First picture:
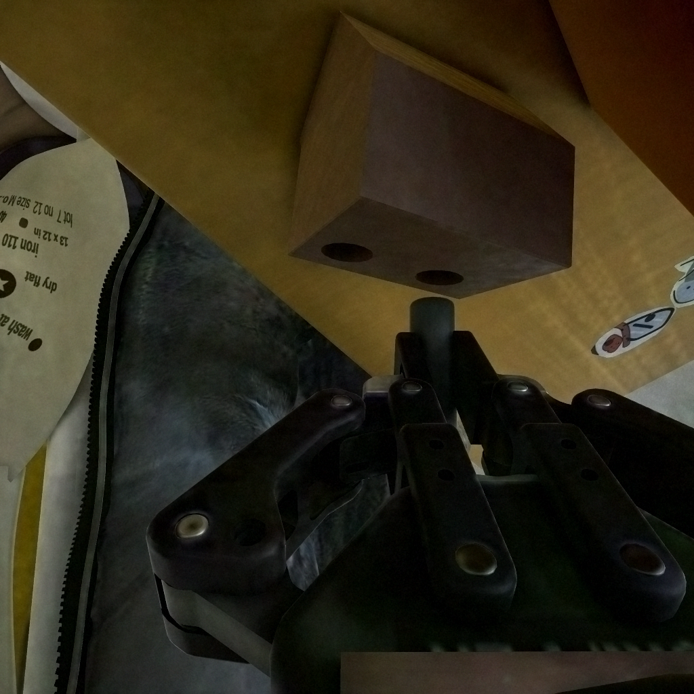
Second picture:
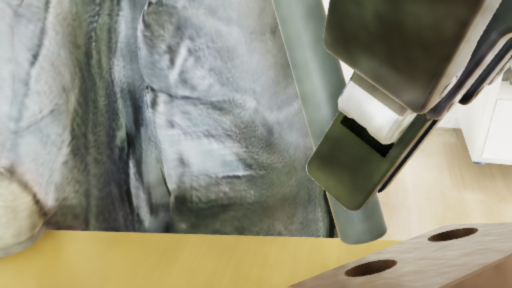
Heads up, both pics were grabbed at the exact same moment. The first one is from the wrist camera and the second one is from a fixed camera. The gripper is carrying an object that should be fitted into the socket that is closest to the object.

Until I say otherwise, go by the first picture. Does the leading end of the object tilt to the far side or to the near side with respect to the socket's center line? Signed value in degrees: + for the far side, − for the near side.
3

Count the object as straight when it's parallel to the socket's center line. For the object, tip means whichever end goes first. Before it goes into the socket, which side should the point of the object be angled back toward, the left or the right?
It should be angled back toward the right.

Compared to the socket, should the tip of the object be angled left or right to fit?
Right.
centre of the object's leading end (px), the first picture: (431, 302)
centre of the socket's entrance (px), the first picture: (439, 278)
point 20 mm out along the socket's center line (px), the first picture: (435, 332)
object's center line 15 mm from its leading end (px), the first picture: (432, 343)
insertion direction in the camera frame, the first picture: [0.10, -0.98, 0.16]
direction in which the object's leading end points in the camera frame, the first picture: [0.03, -0.98, 0.22]
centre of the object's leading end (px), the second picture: (364, 238)
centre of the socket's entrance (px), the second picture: (370, 267)
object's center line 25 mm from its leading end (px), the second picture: (343, 165)
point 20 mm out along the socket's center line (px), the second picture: (352, 207)
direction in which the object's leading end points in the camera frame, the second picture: [0.27, 0.96, -0.02]
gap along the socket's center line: 0.9 cm
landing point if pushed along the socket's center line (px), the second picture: (373, 266)
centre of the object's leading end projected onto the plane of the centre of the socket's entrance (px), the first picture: (433, 277)

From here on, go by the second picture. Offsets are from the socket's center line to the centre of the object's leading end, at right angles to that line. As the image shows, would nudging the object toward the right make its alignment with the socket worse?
Yes

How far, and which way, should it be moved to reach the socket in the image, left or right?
1 mm left
